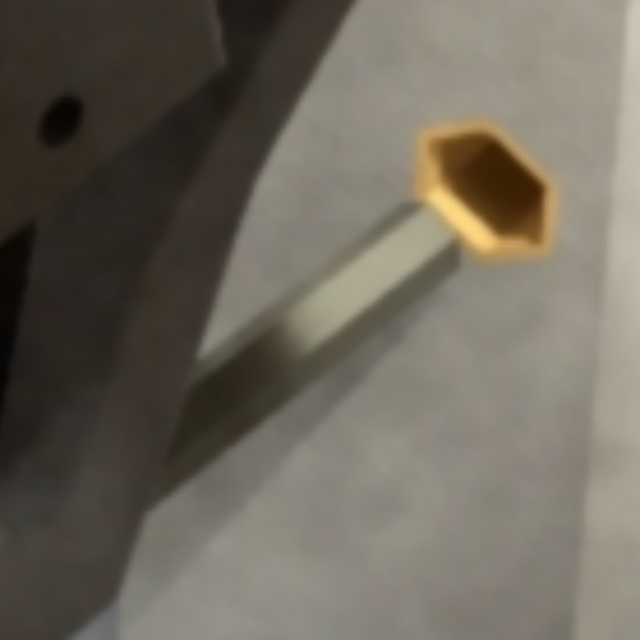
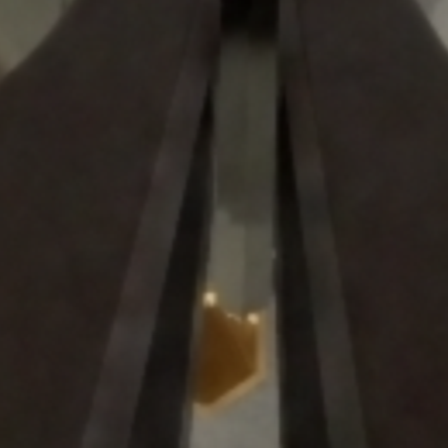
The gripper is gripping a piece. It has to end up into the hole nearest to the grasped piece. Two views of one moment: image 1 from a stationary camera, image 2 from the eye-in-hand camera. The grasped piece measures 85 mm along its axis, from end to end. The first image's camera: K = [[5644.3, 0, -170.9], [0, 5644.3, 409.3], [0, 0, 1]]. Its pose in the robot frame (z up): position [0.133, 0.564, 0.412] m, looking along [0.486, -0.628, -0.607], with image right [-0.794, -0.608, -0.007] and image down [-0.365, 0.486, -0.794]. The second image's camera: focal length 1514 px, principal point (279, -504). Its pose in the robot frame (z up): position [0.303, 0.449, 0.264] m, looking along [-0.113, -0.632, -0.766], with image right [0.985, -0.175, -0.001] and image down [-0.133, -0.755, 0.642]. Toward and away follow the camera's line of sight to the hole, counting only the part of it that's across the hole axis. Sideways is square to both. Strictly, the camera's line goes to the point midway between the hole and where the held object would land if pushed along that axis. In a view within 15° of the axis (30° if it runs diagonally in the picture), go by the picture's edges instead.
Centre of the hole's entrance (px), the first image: (485, 192)
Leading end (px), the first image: (432, 234)
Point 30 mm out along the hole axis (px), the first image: (206, 432)
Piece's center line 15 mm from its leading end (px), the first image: (257, 367)
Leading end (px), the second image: (242, 290)
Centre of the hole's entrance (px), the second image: (207, 347)
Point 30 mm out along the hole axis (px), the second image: (120, 177)
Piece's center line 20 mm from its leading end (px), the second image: (250, 128)
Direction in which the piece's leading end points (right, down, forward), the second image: [-0.04, 0.88, 0.47]
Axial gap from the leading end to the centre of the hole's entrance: 0.7 mm
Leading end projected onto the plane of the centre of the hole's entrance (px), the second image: (244, 293)
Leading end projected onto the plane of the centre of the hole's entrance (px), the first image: (439, 229)
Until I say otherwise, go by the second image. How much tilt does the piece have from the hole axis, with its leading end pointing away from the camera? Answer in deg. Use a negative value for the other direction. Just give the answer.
-5
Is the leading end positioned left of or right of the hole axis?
Right
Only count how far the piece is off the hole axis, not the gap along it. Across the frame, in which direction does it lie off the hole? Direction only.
right
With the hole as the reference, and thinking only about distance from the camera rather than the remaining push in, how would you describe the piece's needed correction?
Closer to the camera
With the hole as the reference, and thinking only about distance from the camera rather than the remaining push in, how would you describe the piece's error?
Further from the camera than the target
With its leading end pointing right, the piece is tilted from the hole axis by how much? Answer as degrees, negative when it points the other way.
-16
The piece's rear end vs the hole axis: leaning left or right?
Right
